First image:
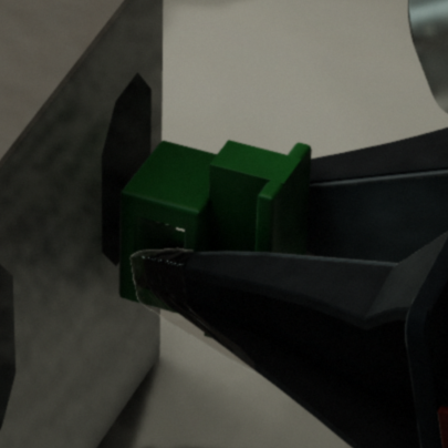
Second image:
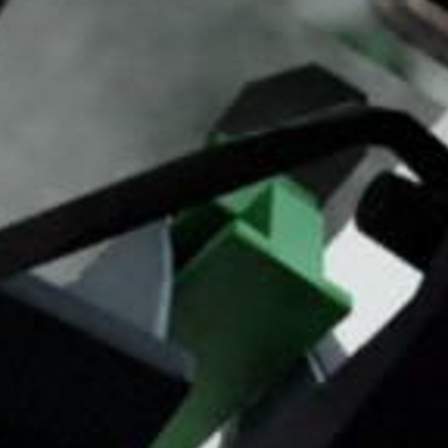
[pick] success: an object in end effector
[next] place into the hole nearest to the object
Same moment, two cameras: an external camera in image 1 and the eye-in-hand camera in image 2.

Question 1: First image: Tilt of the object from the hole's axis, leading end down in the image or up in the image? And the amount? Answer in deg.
Down, 3 deg
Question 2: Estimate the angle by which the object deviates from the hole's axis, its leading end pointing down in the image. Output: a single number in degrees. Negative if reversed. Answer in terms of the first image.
3
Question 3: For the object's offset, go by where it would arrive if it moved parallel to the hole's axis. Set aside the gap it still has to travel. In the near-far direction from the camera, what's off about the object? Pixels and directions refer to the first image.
It's too far from the camera.
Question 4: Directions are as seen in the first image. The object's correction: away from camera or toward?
Toward the camera.
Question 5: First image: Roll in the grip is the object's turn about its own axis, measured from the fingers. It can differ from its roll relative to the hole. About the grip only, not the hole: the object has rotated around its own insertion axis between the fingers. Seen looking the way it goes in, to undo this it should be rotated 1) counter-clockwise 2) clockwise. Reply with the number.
1
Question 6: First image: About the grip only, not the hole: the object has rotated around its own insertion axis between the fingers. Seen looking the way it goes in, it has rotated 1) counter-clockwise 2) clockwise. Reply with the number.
2
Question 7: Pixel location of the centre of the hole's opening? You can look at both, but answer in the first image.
(126, 170)
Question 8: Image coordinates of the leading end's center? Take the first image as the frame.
(138, 218)
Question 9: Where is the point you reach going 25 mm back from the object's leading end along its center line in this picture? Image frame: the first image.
(248, 247)
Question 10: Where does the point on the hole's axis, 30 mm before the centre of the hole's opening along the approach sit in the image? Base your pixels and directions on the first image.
(257, 212)
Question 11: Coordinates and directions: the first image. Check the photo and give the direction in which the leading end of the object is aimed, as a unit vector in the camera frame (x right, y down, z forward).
[-0.91, -0.24, 0.33]
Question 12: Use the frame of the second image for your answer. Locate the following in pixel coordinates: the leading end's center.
(218, 214)
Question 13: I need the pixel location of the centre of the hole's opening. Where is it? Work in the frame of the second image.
(265, 171)
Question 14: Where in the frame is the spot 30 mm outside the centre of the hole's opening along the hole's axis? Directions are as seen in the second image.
(246, 296)
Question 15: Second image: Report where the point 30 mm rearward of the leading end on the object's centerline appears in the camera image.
(202, 343)
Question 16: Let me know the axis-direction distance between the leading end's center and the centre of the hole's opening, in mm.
4.3 mm
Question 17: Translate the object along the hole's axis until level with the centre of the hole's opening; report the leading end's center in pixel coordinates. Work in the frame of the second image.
(221, 197)
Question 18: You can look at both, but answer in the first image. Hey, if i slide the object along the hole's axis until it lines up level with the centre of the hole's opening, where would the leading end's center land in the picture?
(120, 212)
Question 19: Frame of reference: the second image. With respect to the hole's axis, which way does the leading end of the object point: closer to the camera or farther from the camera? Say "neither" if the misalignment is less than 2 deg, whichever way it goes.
neither
